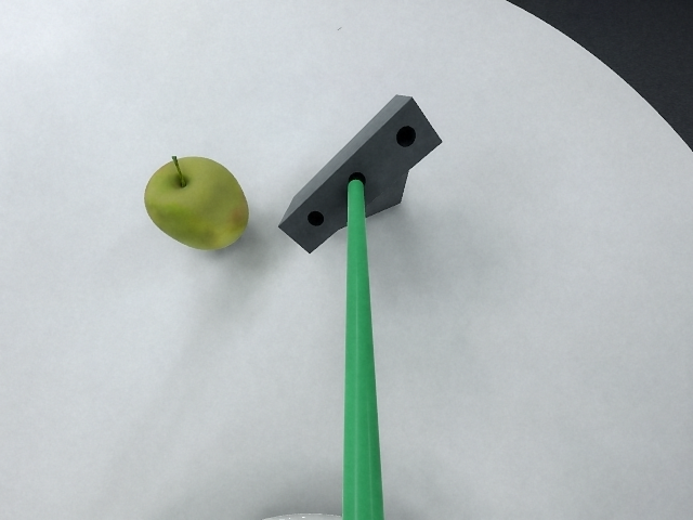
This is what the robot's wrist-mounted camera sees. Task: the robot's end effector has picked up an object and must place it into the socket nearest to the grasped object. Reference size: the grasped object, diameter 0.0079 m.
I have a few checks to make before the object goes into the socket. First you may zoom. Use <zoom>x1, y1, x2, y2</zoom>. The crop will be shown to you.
<zoom>320, 140, 430, 250</zoom>
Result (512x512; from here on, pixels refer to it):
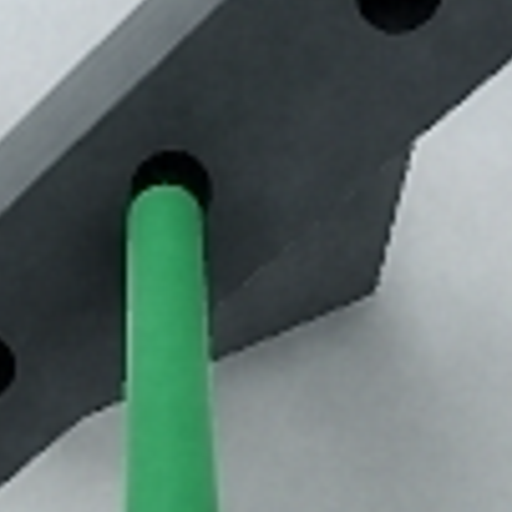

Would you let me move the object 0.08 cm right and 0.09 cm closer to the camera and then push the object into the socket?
No. Swing the object's back end 11.7° closer to the camera, pivoting on its leading end. Then make that move, and slide it straight in.

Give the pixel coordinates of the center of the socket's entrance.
(170, 192)

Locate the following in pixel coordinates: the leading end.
(164, 217)

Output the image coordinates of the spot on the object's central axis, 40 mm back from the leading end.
(170, 448)

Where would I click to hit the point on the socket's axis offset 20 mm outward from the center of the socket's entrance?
(174, 250)

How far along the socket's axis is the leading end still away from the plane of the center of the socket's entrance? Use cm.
0.65 cm

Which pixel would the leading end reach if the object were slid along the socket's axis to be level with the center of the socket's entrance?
(164, 200)

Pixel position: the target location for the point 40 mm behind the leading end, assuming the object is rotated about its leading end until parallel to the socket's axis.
(170, 367)

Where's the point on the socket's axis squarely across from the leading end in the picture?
(171, 209)
